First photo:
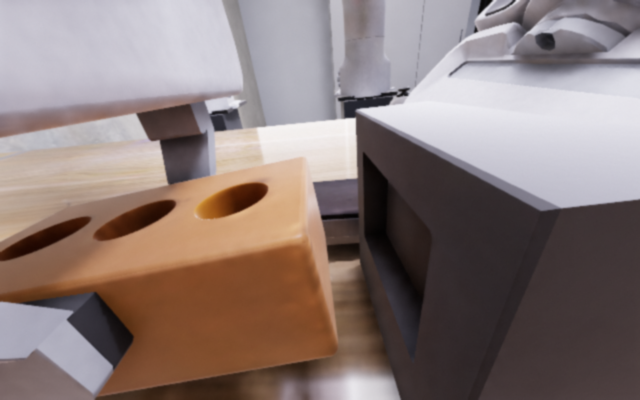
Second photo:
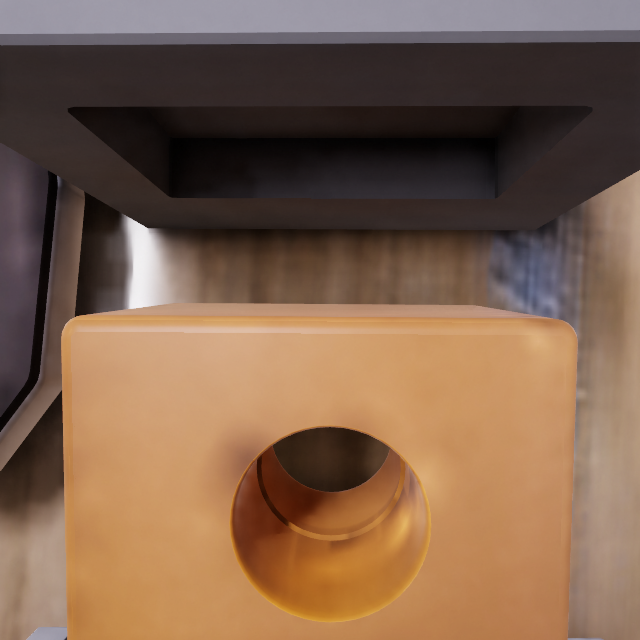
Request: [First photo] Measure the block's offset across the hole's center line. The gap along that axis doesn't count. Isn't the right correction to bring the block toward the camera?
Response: No

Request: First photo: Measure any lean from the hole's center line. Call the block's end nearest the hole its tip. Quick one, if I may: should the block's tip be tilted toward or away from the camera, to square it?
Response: Away

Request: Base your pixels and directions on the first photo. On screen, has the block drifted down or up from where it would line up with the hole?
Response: Up

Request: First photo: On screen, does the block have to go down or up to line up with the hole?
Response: Down

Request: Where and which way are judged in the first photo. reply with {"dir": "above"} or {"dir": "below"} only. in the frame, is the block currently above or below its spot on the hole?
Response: {"dir": "above"}

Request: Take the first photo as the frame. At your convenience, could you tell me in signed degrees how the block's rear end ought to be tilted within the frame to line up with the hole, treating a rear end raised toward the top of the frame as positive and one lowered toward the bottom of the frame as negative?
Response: +5°

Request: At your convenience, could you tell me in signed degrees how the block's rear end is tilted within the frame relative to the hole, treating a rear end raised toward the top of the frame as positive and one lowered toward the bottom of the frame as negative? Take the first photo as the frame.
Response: -5°

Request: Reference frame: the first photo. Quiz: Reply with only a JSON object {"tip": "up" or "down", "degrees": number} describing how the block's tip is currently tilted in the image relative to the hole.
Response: {"tip": "up", "degrees": 5}
